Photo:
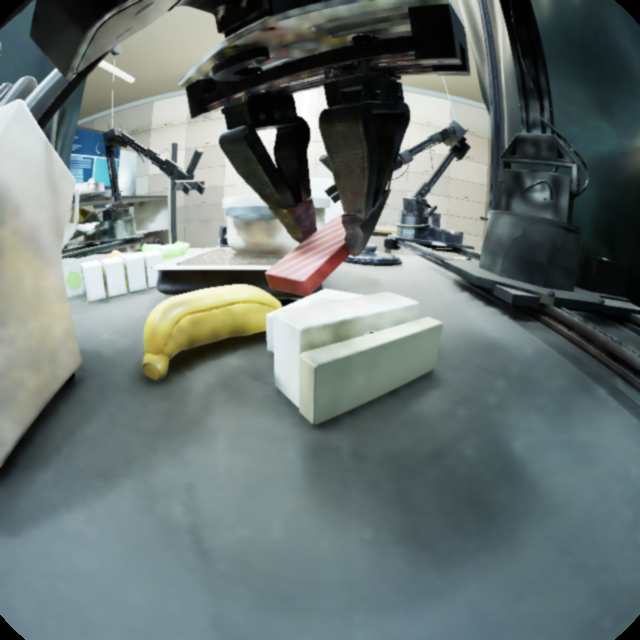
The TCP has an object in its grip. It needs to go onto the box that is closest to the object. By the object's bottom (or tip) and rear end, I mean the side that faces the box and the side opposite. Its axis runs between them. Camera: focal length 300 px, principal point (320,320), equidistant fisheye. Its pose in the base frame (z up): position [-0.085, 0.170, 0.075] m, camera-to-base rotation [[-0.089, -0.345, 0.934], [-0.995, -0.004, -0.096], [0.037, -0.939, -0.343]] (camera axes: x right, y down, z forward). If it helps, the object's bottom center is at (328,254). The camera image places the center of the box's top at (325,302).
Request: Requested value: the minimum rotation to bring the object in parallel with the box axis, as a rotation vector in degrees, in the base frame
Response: [14, 19, 0]

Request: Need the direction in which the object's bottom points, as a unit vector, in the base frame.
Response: [0.33, -0.24, -0.91]

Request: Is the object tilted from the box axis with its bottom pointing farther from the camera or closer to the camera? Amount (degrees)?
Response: Farther, 21°

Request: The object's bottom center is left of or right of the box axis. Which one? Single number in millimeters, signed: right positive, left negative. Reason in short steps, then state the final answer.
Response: Bottom at (328,254), box at (325,302)
Gap along the axis ≈ 28.9 mm
Pushed straight on, it lands at (325,304)
Its miss has a component of 0.9 px right
Scale that way ≈ 1.69 px/mm
Offset = 0.9 / 1.69 = 0.5 mm
Answer: 0.5

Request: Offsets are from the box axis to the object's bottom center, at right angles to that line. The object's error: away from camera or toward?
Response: Toward the camera.

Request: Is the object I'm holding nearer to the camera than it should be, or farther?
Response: It's nearer than it should be.

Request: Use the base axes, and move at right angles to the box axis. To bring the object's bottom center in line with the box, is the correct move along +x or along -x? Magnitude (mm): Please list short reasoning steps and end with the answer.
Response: Move right ≈ -0.5 mm, along [-0.12, -0.99, 0.00]
Move farther from the camera ≈ 3.4 mm, along [0.99, -0.12, 0.00]
x: -0.5 × -0.12 + 3.4 × 0.99 = 3.4 mm
Answer: +x, 3.4 mm

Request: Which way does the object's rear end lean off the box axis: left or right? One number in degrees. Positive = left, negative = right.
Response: 12
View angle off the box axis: 73°
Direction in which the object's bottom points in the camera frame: [0.18, 0.75, 0.64]
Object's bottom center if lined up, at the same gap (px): (327,254)
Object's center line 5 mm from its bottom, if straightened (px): (328,246)
